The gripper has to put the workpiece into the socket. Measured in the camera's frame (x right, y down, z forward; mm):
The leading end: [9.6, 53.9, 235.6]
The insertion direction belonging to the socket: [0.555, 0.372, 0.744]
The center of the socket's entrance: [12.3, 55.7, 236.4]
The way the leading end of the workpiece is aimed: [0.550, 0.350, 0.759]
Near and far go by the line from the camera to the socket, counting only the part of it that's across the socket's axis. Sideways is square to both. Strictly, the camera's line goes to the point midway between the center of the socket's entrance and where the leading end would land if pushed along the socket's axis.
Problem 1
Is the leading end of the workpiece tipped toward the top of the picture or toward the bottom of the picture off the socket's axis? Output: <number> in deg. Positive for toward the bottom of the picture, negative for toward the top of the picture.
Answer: -1
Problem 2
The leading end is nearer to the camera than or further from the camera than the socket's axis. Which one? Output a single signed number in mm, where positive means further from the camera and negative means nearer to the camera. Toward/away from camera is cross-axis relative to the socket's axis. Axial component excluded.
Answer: 2
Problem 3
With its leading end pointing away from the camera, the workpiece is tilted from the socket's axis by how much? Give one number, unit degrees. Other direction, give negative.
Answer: 1
